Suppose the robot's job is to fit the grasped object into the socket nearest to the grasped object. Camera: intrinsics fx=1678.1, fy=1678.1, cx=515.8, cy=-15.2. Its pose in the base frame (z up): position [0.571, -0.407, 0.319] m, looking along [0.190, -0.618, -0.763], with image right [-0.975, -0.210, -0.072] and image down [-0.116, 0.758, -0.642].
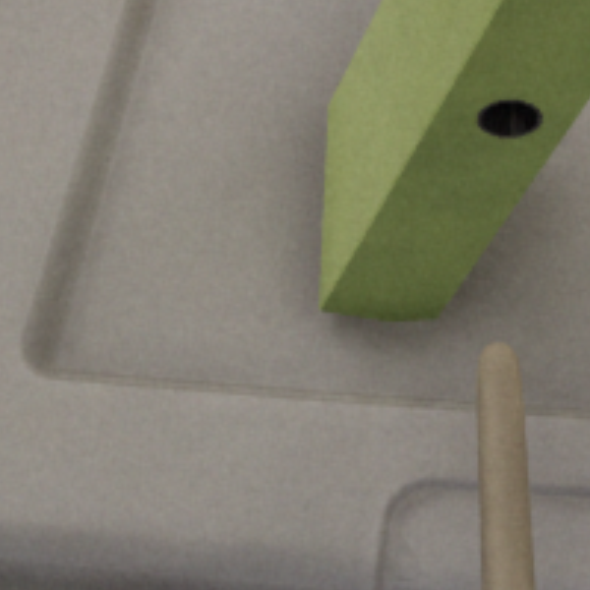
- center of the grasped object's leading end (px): [497, 353]
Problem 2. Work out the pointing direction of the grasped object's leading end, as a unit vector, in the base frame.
[0.26, -0.94, -0.20]
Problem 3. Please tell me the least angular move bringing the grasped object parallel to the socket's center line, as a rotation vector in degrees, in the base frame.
[-11, -3, -1]
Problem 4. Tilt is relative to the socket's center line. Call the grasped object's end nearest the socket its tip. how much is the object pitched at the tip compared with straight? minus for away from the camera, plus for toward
-11.4°
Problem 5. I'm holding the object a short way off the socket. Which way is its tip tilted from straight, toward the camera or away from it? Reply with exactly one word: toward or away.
away
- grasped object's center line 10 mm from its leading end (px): [501, 438]
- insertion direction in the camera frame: [-0.03, -0.76, 0.65]
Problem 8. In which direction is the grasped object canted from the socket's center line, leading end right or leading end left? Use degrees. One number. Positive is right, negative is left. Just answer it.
-0.8
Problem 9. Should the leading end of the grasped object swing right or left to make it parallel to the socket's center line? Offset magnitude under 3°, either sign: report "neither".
neither
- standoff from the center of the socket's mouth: 28.2 mm
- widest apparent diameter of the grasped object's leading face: 44 px
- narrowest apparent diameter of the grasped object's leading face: 28 px
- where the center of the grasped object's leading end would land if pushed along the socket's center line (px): [490, 119]
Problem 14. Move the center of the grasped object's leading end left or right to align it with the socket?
right
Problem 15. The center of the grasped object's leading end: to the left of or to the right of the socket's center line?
left
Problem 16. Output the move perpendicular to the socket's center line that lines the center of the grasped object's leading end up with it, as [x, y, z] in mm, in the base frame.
[-2.0, -0.5, -0.2]
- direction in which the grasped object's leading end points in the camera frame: [-0.04, -0.62, 0.78]
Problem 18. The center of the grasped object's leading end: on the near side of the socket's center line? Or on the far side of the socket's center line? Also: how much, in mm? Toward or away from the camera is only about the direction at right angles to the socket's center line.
0.1 mm to the near side
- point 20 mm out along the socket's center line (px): [515, 280]
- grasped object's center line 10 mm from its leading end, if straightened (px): [500, 449]
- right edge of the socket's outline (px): [538, 118]
